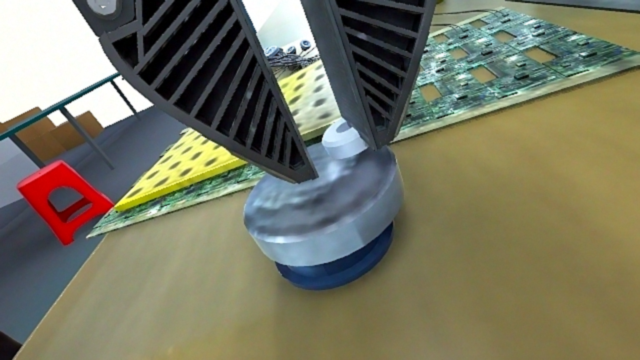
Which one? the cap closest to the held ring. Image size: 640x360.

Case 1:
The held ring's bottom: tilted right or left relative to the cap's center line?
right
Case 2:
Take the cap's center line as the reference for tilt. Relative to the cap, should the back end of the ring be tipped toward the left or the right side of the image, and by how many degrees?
Toward the right side, 6.2 degrees
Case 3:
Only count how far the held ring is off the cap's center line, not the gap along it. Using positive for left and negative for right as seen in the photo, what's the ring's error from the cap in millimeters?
-14 mm
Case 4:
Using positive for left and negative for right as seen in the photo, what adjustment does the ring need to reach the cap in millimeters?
+14 mm
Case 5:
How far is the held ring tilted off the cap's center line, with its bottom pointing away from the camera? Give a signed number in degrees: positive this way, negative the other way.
-1.4
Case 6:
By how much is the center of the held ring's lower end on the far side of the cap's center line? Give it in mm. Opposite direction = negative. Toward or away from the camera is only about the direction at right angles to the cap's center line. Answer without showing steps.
2
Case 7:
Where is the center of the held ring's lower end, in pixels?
(353, 140)
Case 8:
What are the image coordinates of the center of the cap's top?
(314, 179)
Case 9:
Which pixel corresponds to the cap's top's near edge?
(328, 229)
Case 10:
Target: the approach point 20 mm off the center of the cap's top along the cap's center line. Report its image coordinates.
(284, 117)
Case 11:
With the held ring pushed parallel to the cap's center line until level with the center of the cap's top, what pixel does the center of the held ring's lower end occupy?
(359, 155)
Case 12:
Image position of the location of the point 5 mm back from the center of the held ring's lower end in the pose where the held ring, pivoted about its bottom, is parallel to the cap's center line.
(347, 125)
